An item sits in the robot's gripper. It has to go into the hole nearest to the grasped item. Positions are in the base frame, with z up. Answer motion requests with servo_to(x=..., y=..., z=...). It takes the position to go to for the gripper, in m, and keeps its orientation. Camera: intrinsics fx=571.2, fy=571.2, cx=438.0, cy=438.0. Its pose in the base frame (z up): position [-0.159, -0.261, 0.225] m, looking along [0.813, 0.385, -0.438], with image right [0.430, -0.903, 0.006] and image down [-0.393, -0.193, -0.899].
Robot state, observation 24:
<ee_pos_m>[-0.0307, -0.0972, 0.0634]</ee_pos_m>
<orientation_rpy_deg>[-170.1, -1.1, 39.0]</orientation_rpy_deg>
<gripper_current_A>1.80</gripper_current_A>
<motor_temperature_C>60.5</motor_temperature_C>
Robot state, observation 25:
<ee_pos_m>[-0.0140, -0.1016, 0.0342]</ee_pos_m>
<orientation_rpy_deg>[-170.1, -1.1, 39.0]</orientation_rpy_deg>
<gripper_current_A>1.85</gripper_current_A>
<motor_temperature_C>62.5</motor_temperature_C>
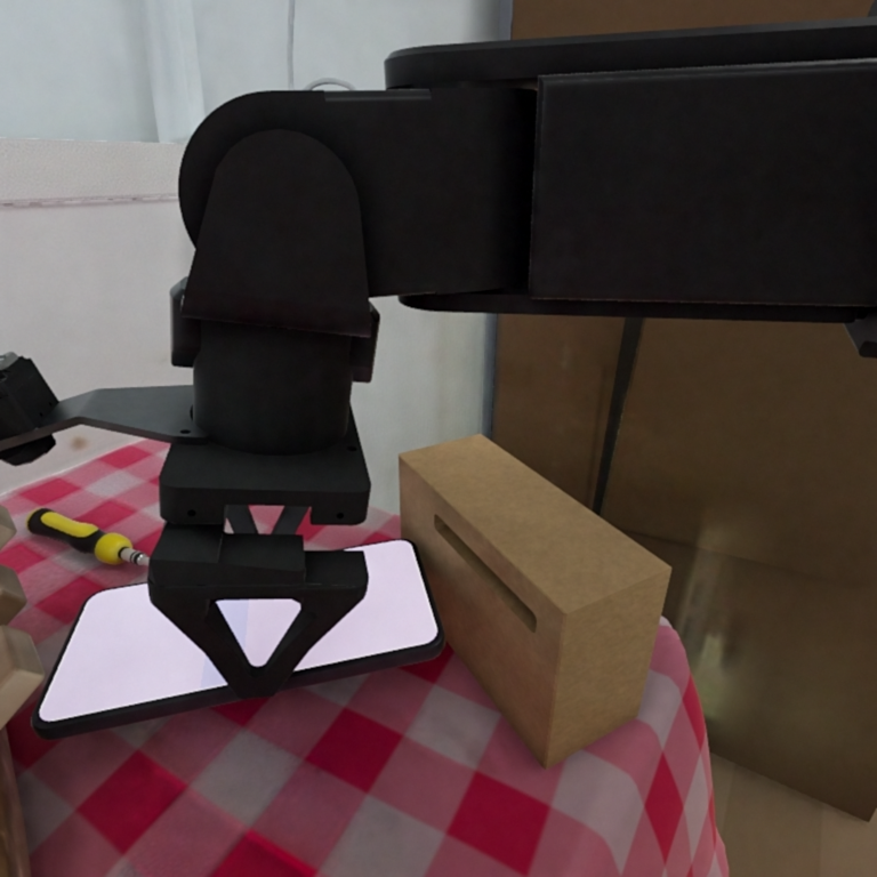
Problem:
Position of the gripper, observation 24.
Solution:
[-0.0307, -0.0972, 0.0634]
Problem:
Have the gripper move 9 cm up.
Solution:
servo_to(x=-0.0140, y=-0.1016, z=0.1242)
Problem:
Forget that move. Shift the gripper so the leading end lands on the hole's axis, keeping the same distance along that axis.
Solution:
servo_to(x=-0.0303, y=-0.1244, z=0.0643)
